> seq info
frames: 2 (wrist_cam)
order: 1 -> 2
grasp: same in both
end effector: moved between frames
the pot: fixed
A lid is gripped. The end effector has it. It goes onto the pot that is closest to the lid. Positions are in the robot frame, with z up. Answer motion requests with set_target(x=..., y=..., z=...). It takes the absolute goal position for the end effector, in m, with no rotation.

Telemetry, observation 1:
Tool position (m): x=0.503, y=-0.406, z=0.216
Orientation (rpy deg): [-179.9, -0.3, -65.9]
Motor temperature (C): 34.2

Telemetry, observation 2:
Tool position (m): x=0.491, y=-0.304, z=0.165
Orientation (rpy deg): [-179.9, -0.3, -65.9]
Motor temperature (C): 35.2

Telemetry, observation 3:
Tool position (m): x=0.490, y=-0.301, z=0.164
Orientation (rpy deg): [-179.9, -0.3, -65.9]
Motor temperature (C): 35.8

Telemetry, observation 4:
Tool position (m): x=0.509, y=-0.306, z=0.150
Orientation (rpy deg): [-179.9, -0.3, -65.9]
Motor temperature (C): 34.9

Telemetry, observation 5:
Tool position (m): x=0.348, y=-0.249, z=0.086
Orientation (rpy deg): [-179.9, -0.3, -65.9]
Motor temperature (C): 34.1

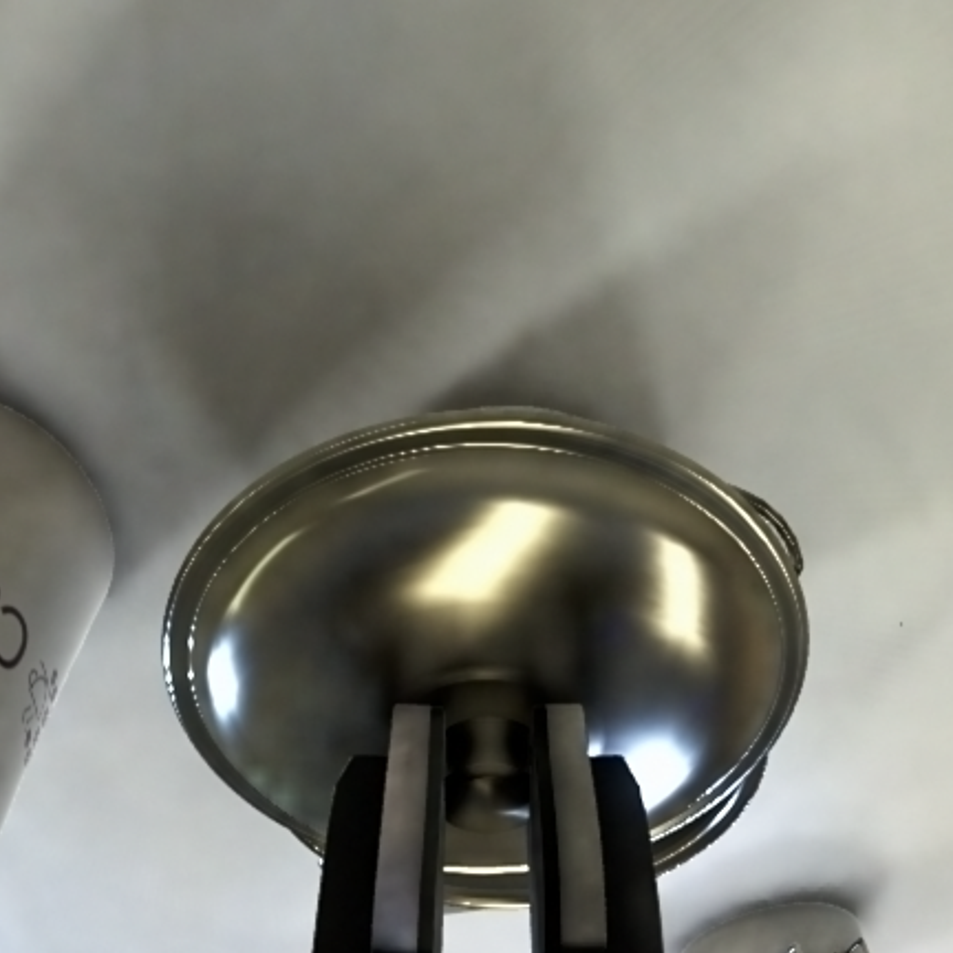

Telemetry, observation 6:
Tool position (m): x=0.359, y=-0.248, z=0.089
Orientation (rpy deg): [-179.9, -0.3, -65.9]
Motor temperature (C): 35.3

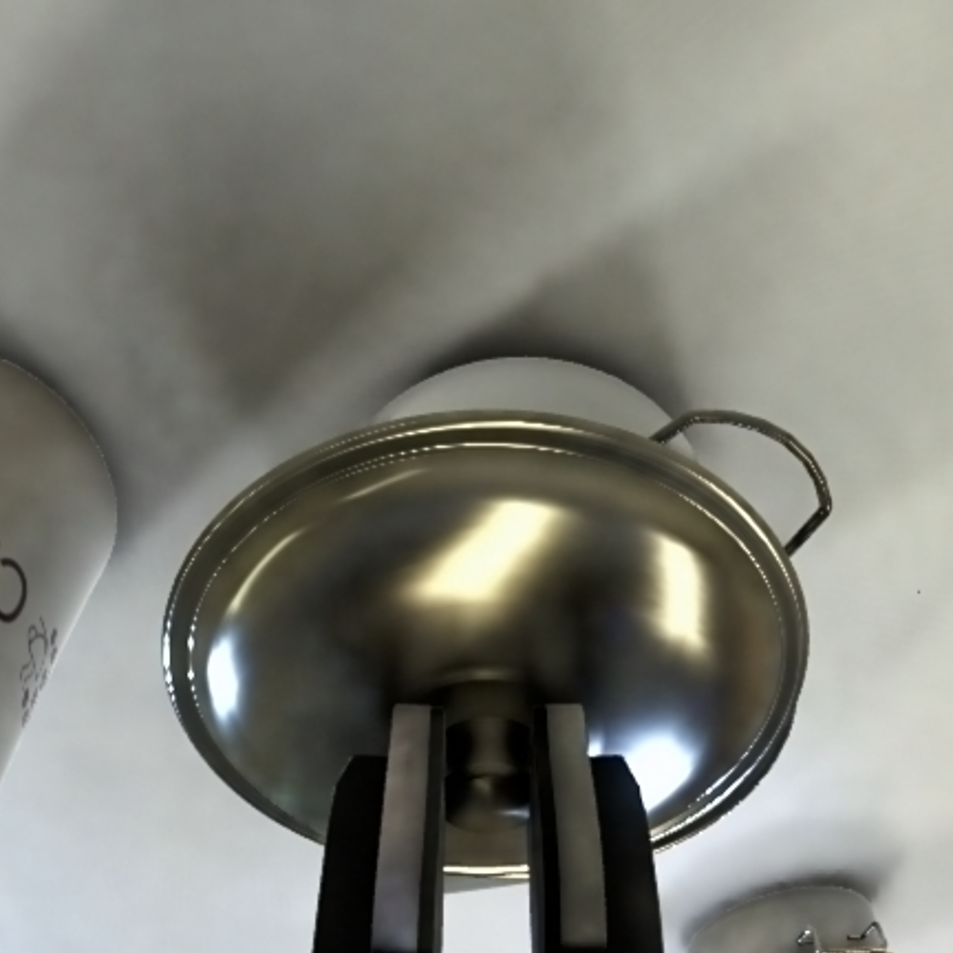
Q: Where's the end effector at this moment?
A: x=0.359, y=-0.248, z=0.089
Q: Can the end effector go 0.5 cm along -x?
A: set_target(x=0.354, y=-0.248, z=0.089)
